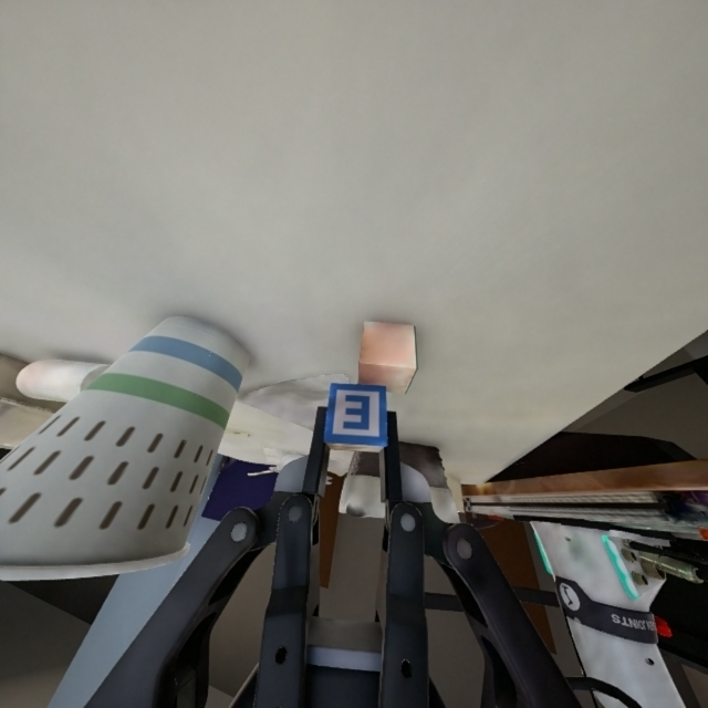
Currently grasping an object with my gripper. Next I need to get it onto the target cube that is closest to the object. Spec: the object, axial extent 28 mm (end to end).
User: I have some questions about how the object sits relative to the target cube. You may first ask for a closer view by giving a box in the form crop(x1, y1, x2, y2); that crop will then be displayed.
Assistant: crop(280, 310, 460, 490)
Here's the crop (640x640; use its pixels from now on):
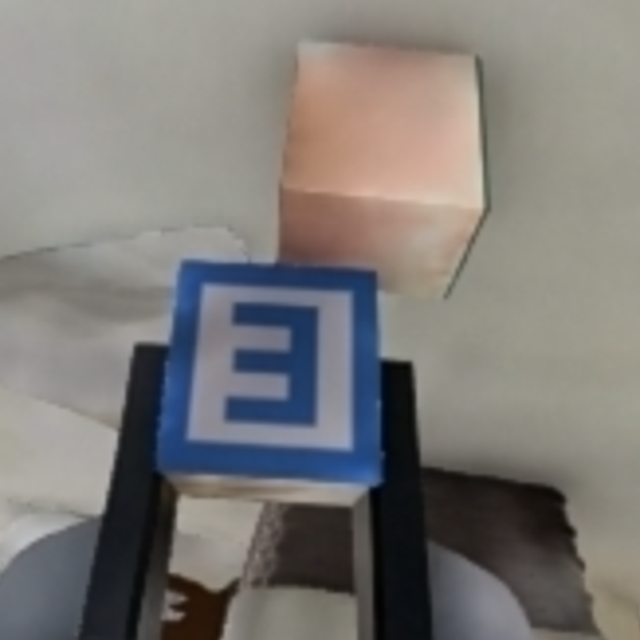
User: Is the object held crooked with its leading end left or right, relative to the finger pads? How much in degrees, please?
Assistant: 0 deg
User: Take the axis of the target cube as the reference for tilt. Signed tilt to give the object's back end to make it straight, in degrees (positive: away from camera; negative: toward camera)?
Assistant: -6°
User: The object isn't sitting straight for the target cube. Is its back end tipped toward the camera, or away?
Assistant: Away
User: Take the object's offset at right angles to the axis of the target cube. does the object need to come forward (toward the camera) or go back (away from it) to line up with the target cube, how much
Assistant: forward, 10.2 mm
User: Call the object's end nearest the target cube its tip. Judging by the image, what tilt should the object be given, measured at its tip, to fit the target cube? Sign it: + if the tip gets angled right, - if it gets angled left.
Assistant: 3°
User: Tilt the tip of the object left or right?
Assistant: Right
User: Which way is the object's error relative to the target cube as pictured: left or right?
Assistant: Left
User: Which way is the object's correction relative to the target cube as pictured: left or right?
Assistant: Right
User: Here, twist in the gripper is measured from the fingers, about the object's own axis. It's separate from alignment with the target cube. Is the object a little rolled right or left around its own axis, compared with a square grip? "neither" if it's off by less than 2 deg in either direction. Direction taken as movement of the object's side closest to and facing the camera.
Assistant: neither
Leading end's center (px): [277, 296]
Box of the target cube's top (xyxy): [274, 187, 493, 302]
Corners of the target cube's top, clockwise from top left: [278, 187], [493, 209], [449, 302], [274, 282]
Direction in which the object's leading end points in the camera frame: [0.06, -0.86, 0.50]
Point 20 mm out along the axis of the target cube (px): [366, 381]
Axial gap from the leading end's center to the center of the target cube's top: 4.3 mm
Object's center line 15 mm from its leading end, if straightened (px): [266, 390]
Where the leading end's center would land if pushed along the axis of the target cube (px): [280, 272]
